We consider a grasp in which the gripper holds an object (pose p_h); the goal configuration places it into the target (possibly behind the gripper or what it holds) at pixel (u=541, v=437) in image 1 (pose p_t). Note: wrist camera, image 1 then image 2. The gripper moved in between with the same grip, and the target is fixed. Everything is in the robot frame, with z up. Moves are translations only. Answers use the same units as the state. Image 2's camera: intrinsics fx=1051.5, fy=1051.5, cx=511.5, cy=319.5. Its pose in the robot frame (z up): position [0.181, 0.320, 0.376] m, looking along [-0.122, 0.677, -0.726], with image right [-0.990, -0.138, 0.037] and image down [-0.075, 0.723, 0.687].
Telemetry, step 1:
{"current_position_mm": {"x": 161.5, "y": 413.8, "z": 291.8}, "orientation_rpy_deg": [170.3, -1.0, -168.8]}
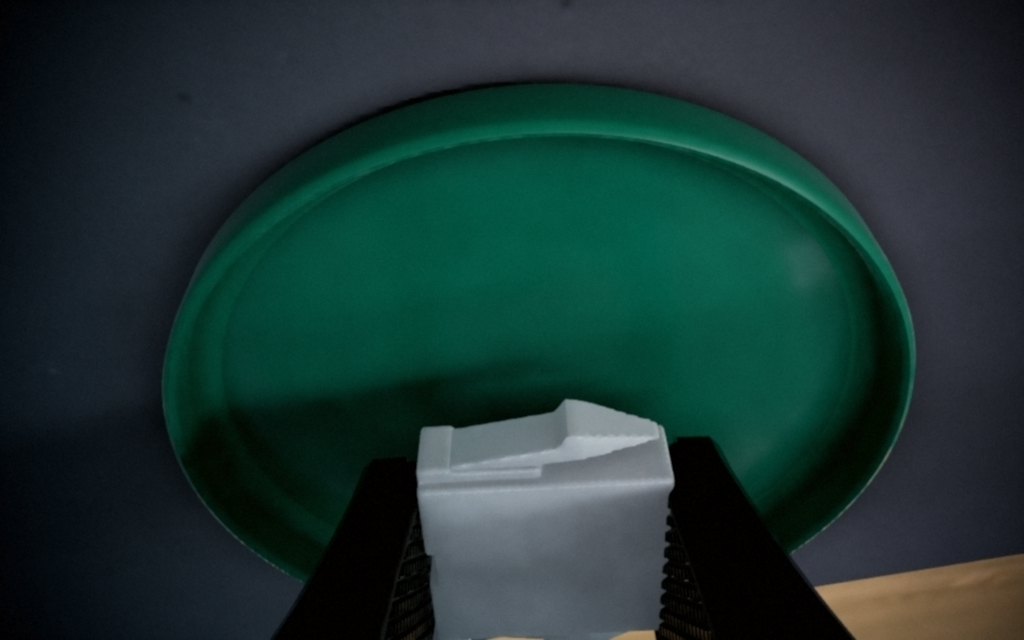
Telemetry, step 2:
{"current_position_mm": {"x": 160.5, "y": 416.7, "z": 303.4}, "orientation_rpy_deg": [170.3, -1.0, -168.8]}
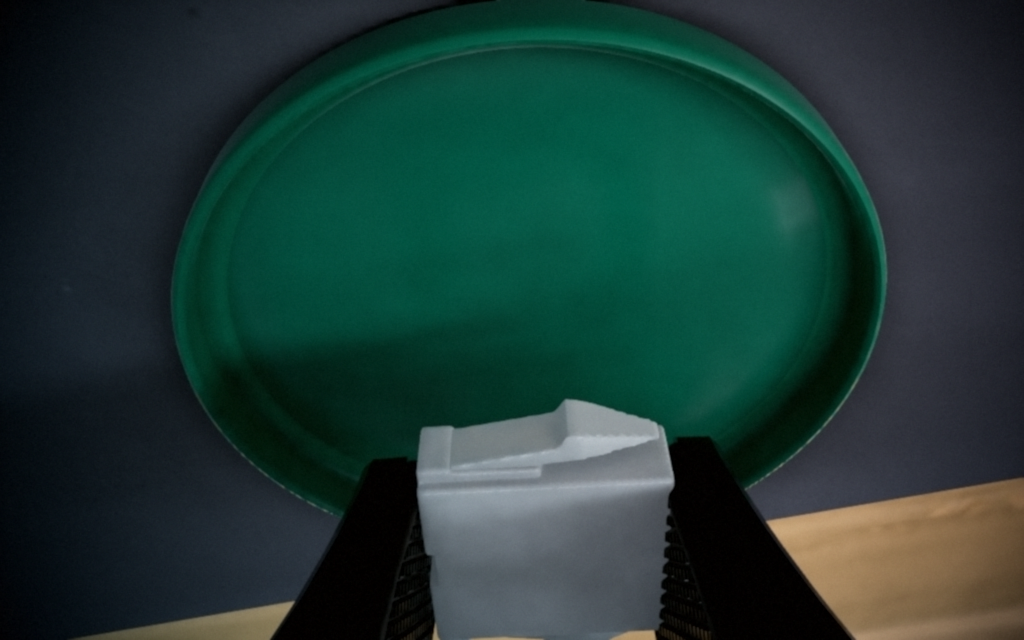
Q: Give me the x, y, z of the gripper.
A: {"x": 160.5, "y": 416.7, "z": 303.4}
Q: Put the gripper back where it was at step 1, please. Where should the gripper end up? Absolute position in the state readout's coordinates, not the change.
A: {"x": 161.5, "y": 413.8, "z": 291.8}
